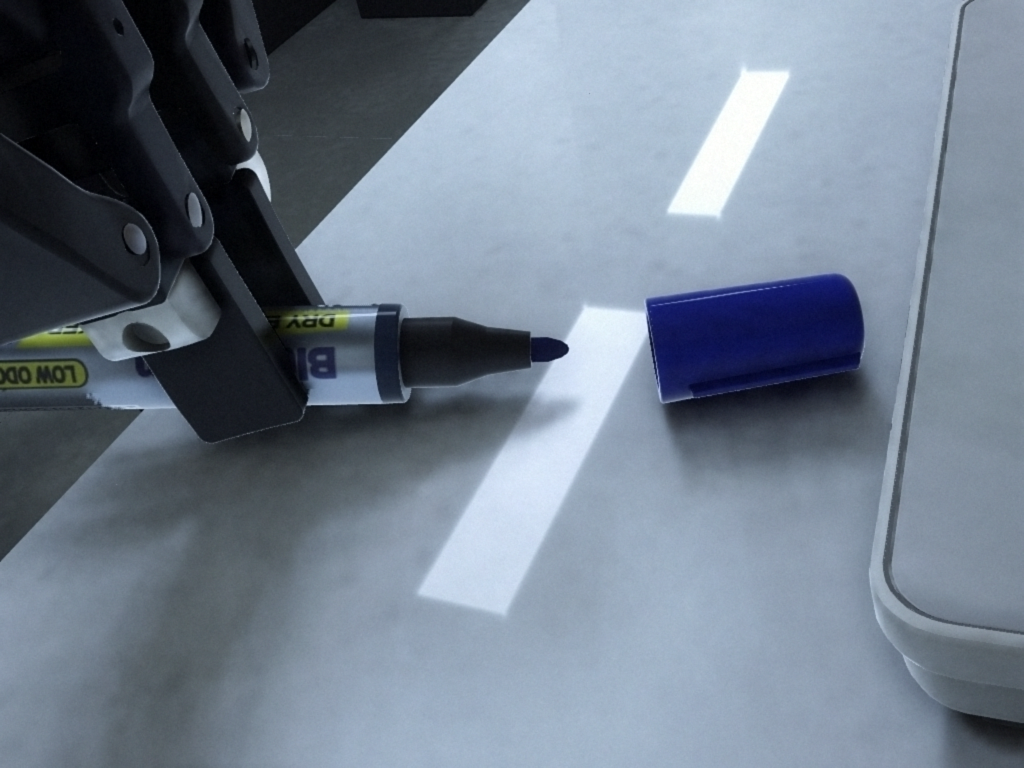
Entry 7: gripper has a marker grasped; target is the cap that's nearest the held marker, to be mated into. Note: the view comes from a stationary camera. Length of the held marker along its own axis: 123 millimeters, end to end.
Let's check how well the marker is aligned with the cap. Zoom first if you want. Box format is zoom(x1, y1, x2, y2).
zoom(420, 200, 700, 480)
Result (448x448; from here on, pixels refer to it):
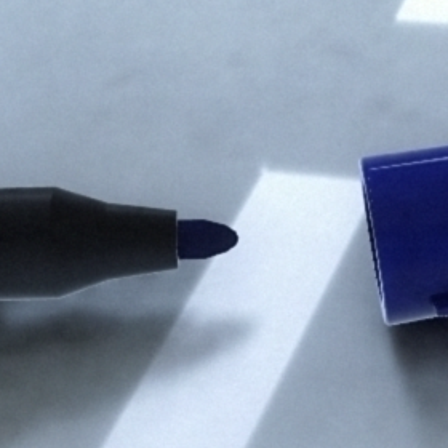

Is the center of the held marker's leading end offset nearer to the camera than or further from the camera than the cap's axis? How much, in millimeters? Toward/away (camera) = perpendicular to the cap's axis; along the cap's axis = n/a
Can't tell exactly from this view: probably between 1.0 mm further and 21.0 mm further. I'd look again from closer, or from another side.

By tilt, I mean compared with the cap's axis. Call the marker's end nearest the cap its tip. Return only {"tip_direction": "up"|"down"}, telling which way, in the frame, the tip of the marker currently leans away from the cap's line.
{"tip_direction": "down"}

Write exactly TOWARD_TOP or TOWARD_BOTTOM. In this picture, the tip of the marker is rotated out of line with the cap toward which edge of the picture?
TOWARD_BOTTOM

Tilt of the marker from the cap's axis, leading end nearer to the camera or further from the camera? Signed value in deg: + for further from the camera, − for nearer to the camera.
1.2
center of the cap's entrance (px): x=372, y=241
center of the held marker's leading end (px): x=239, y=238
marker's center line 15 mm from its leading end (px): x=108, y=241
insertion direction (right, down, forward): [0.98, -0.16, -0.09]
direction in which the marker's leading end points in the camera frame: [1.00, -0.02, -0.07]
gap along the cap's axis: 14.6 mm
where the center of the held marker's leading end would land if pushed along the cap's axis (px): x=365, y=217
